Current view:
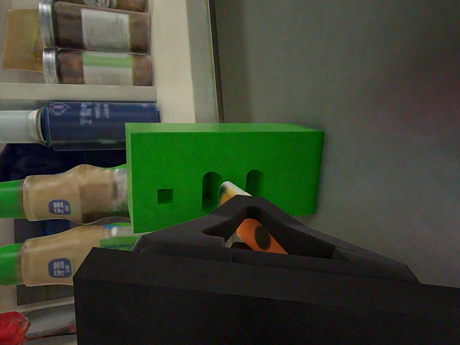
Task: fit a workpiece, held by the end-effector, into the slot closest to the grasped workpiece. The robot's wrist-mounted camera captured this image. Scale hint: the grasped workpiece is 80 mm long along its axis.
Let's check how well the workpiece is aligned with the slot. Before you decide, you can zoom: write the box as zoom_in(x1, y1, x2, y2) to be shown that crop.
zoom_in(190, 140, 290, 240)
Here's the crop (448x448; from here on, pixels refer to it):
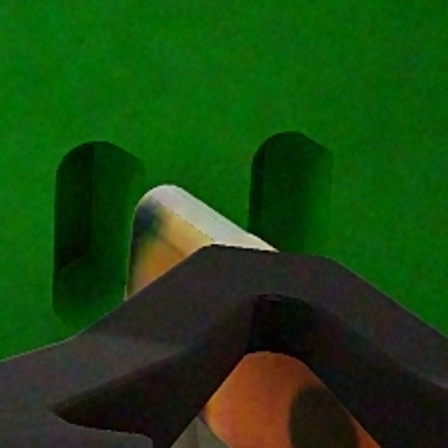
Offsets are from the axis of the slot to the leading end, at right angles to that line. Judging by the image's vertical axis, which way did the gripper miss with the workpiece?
Up
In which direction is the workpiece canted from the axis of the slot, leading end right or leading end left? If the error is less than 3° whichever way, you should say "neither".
left
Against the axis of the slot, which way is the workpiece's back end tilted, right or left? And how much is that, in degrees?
14° right
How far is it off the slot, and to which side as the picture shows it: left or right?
2 mm to the right
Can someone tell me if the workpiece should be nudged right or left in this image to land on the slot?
It should be nudged left.
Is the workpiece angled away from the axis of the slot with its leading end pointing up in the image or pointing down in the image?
up
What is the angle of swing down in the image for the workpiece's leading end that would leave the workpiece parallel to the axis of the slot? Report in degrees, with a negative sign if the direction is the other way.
8
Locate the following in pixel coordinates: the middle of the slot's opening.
[99, 237]
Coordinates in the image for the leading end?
[156, 269]
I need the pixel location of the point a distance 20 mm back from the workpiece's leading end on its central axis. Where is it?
[259, 349]
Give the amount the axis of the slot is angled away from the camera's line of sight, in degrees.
26
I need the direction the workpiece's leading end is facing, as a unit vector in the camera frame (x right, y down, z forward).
[-0.56, -0.36, 0.75]
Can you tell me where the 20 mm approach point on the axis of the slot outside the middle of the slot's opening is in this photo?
[152, 292]
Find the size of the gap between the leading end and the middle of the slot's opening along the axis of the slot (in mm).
15
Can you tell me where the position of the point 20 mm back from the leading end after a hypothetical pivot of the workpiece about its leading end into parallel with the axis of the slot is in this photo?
[221, 333]
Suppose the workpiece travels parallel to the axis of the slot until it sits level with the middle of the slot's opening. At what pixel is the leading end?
[115, 228]
